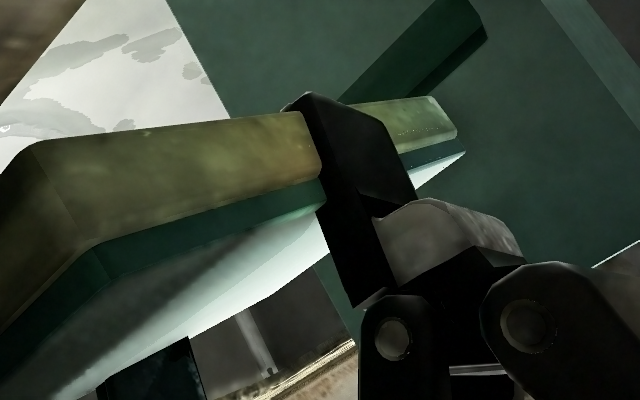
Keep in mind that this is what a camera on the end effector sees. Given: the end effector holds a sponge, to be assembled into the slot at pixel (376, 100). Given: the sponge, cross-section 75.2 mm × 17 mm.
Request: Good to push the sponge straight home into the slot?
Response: No. Tilt the sponge's tail end 4° toward the top of the picture and 10° away from the viewer, pivoting on its leading end. Move the sponge 27.9 mm toward the top of the picture and 1.7 mm away from the viewer. Then guide it straight in.
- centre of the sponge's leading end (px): (344, 203)
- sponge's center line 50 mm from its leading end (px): (234, 246)
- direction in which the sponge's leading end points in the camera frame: [0.48, -0.17, 0.86]
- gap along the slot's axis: 21.8 mm
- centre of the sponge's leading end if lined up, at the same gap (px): (330, 100)
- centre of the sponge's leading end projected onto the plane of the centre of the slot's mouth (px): (389, 195)
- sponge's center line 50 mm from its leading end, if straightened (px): (201, 231)
